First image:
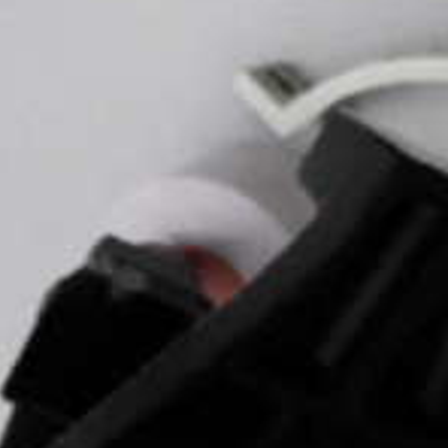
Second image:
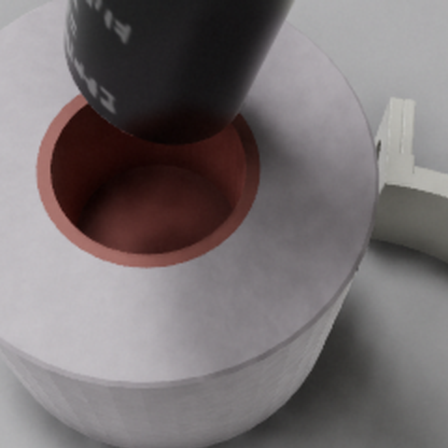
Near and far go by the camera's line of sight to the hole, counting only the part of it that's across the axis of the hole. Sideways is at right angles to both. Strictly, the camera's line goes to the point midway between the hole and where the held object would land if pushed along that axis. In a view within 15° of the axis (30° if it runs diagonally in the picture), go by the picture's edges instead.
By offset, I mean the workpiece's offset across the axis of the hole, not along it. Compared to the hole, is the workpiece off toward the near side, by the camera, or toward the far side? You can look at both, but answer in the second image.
Toward the far side, 9.2 mm.

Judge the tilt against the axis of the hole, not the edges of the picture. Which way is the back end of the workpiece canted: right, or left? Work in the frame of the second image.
It's canted right.

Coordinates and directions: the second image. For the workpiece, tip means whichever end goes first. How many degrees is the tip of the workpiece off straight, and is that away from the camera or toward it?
6°, away from the camera

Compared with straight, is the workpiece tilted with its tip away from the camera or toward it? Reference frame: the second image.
It's tilted with its tip away from the camera.

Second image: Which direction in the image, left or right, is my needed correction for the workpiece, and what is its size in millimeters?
Left, 3.1 mm

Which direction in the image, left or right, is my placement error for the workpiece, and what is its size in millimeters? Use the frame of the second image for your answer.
Right, 3.1 mm

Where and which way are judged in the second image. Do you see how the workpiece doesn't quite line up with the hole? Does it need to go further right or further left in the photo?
It needs to go further left.
